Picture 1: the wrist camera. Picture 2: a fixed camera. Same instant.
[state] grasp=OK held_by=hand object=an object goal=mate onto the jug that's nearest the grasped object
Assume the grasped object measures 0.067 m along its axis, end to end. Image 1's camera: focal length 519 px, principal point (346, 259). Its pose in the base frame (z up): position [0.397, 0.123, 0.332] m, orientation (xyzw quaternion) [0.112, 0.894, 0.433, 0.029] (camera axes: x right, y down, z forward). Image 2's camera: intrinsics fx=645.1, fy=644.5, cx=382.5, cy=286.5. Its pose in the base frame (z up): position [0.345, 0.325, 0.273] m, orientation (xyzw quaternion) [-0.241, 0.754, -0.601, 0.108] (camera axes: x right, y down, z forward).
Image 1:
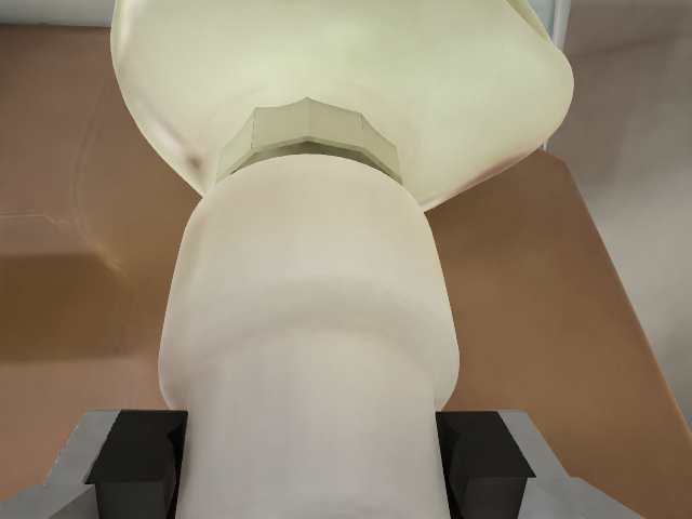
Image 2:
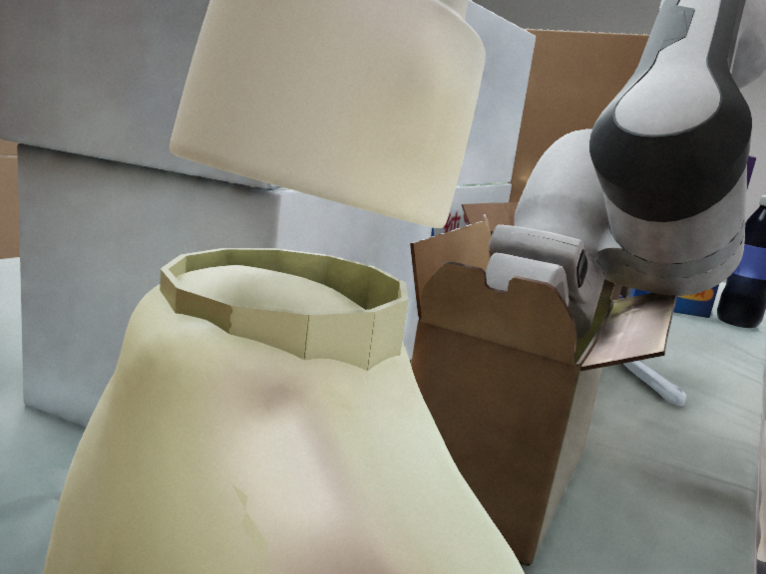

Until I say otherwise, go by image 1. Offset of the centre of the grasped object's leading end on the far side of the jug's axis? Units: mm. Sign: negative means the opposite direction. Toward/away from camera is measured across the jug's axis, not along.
-3.4
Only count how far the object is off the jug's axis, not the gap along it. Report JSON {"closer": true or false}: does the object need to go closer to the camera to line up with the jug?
{"closer": false}
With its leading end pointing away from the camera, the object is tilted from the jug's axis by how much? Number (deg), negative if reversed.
11.2
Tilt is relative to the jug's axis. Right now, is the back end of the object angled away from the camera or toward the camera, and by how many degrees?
Toward the camera, 11.2 degrees
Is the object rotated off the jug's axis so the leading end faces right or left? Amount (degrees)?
Left, 0.5°
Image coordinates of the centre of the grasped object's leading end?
(309, 260)
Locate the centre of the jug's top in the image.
(310, 215)
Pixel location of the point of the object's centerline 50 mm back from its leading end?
(313, 460)
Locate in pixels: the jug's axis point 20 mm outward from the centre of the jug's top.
(310, 277)
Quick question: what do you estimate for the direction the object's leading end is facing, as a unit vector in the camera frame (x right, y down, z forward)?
[-0.06, -0.64, 0.76]
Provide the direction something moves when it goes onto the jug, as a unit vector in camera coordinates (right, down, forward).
[-0.04, -0.78, 0.62]
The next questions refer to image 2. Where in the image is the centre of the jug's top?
(289, 275)
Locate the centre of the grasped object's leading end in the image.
(310, 193)
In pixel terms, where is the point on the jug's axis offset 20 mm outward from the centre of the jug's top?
(298, 181)
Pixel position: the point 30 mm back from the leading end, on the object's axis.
(348, 49)
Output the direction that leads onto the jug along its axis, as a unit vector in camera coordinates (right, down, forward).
[-0.13, 0.96, 0.25]
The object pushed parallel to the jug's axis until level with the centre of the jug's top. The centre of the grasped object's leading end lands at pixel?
(301, 274)
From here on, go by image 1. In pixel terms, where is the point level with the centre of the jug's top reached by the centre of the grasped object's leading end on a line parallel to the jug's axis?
(309, 206)
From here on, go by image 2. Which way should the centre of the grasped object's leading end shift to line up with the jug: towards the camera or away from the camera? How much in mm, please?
Towards, 2.2 mm
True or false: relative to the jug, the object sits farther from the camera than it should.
True
